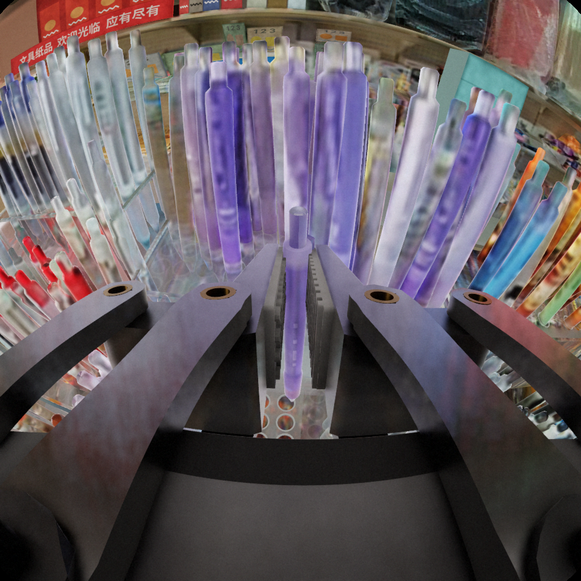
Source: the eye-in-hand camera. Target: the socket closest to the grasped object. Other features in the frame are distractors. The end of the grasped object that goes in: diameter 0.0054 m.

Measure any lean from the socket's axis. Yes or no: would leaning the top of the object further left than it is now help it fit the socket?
no

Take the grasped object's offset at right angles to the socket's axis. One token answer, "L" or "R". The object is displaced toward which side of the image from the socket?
R

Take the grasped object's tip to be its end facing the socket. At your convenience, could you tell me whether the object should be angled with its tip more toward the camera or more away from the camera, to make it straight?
Away

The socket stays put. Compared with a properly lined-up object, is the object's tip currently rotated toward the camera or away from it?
The tip is rotated 6° toward the camera.
